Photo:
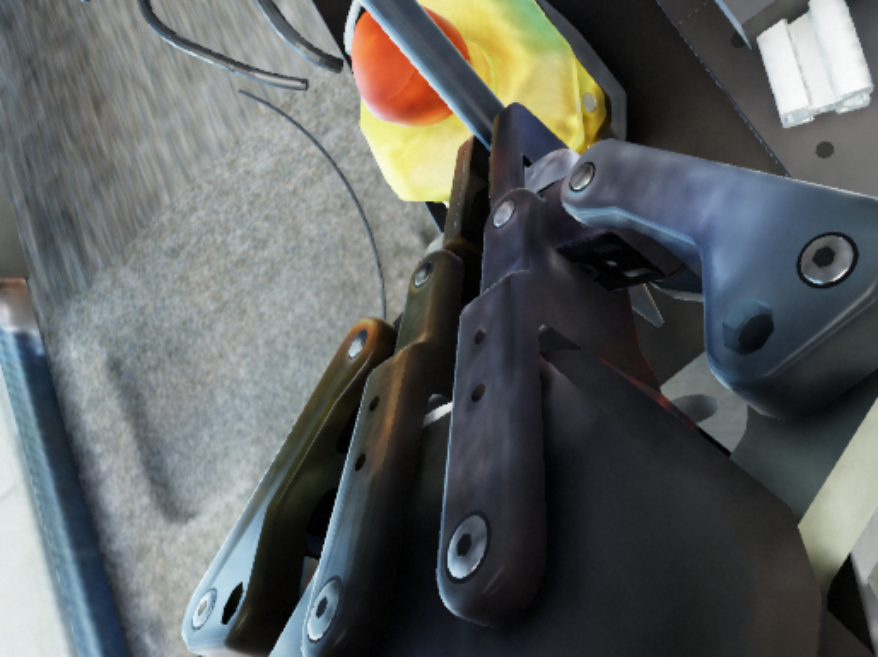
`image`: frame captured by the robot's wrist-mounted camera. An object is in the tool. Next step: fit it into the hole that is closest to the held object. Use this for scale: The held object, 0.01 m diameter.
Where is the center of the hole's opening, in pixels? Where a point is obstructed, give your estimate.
[687, 409]

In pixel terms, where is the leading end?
[661, 324]

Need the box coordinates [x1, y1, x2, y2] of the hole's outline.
[656, 394, 718, 425]

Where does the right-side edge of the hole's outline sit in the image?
[718, 402]

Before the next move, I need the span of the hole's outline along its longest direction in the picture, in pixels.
64 px

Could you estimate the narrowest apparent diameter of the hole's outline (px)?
29 px

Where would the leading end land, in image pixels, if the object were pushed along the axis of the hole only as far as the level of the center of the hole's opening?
[681, 400]

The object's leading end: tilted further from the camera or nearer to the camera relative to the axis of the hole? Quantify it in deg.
Further, 7°

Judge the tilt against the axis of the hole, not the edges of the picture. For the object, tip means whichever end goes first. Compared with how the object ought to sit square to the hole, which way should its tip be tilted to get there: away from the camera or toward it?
Toward it

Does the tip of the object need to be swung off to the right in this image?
No.

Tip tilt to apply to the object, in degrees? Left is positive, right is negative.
+23°

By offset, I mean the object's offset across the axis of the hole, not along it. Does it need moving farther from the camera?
No.

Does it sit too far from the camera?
Yes.
